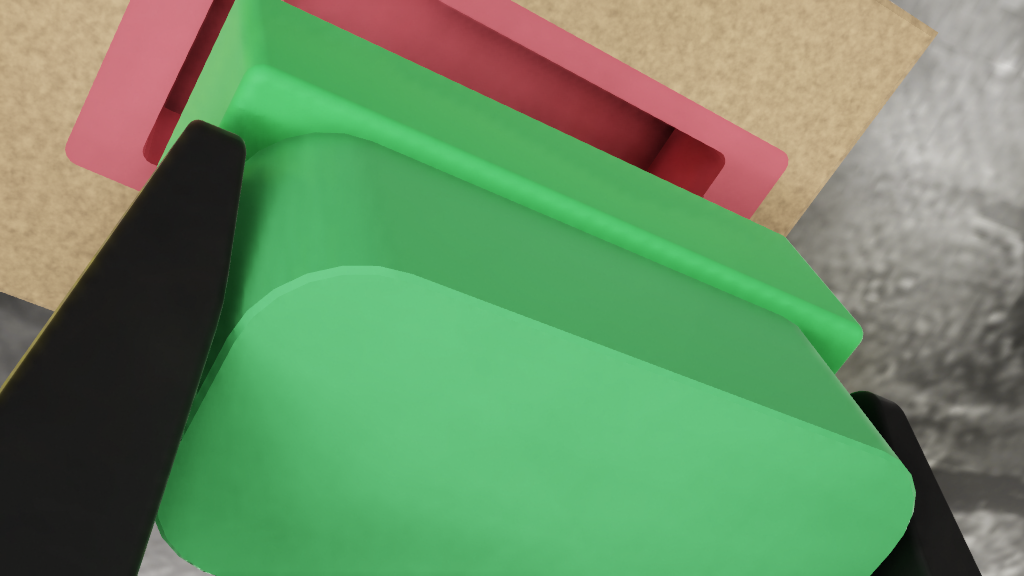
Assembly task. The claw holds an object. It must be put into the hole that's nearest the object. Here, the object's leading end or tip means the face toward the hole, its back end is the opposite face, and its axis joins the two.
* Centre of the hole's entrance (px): (447, 157)
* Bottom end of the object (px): (472, 256)
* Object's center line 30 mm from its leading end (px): (546, 445)
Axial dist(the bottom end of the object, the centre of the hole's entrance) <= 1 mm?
No
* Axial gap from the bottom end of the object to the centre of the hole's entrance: 28 mm
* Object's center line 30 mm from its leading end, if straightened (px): (521, 435)
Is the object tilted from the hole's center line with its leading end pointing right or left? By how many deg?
Left, 3°
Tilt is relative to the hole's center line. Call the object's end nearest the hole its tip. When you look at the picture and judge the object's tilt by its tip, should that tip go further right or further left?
The tip should go further right.
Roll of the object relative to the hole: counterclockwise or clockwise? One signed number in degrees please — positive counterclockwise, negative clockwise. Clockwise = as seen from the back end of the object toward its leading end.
1
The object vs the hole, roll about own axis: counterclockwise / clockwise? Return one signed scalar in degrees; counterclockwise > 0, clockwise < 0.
1
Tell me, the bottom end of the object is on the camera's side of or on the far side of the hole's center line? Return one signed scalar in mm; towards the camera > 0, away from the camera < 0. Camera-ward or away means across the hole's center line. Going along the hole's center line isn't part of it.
1
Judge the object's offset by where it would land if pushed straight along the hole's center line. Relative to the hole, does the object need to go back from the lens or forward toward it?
Back from the lens, 1 mm.
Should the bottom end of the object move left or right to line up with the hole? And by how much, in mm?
0 mm
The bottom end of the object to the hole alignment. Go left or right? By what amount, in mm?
0 mm
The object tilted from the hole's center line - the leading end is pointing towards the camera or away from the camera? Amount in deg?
Towards, 3°
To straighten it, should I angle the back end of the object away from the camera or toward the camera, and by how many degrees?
Toward the camera, 3 degrees
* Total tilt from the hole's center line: 5°
